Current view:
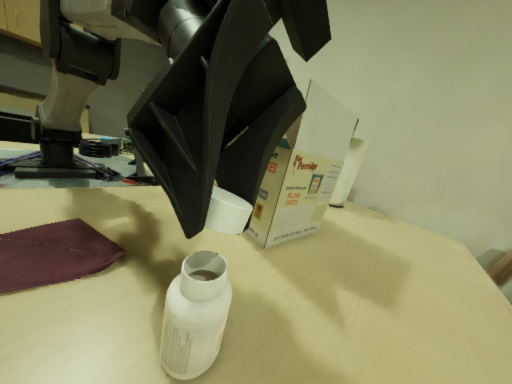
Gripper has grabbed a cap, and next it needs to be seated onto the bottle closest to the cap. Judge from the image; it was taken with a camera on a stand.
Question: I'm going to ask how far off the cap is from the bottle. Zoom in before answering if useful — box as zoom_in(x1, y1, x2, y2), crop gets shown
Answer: zoom_in(140, 170, 290, 320)
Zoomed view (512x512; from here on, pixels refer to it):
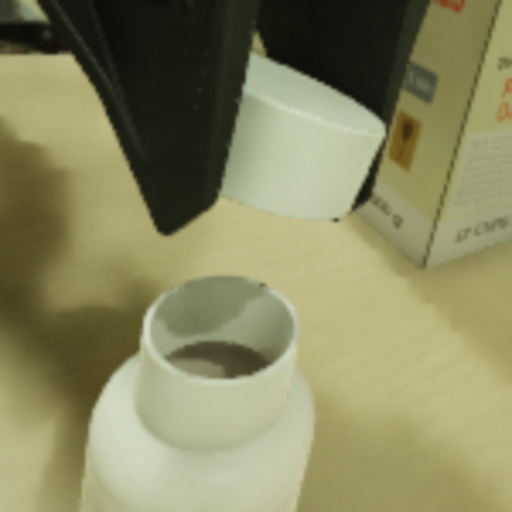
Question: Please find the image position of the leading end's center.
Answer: [251, 164]
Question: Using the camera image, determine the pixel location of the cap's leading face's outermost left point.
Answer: [144, 124]
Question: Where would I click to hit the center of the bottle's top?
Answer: [225, 323]
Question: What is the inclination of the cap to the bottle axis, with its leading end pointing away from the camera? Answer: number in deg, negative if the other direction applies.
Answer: -8.7
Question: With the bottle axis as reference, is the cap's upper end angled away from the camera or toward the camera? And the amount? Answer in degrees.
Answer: away, 8.7 deg
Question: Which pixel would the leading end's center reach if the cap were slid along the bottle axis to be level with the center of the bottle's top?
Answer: [223, 323]
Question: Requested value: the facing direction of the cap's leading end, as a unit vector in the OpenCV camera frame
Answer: [-0.42, 0.90, 0.07]
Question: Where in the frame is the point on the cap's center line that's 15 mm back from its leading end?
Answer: [281, 98]
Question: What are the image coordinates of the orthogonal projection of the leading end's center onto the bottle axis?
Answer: [253, 164]
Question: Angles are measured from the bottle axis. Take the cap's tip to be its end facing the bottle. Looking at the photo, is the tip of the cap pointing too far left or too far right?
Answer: It's pointing too far left.
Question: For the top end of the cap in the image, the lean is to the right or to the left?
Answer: right
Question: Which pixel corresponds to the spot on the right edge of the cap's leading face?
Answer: [349, 201]
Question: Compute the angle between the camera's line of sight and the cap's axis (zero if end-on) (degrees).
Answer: 72.3 deg
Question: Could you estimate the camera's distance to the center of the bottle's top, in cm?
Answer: 14.7 cm
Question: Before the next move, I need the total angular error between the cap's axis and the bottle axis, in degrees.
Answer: 16.0 deg
